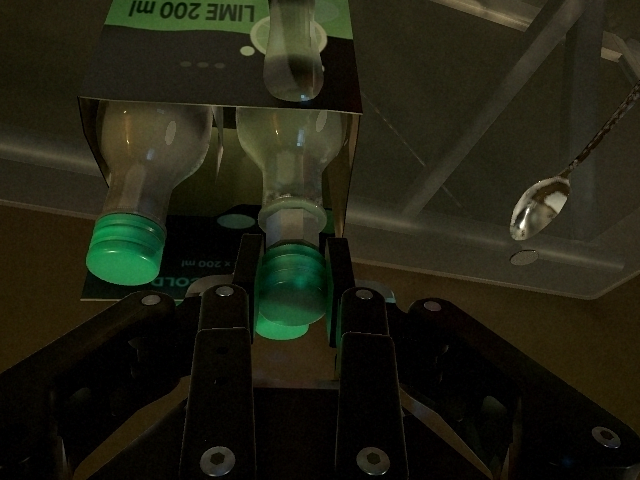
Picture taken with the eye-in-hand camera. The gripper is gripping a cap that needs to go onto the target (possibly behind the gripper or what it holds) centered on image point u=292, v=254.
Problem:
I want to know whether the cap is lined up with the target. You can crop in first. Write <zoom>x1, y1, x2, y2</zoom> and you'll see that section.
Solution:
<zoom>230, 210, 360, 340</zoom>
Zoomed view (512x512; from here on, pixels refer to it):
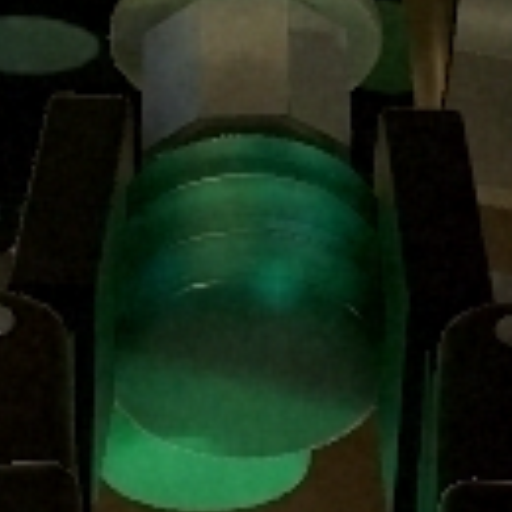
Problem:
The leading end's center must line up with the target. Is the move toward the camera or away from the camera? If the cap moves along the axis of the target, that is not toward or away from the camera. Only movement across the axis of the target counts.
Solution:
Toward
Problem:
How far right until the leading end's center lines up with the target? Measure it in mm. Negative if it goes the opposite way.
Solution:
0
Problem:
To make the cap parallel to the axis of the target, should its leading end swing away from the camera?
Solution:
No
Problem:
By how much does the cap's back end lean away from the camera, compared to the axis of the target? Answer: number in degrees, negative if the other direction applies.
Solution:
-14
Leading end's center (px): (247, 235)
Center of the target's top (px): (247, 173)
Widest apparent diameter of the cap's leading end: 281 px
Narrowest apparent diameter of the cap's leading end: 196 px
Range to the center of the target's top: 17.5 cm
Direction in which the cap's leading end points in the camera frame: [-0.04, -0.67, 0.74]
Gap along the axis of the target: 5 mm
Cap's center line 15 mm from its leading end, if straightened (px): (247, 385)
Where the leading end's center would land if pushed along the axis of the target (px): (248, 185)
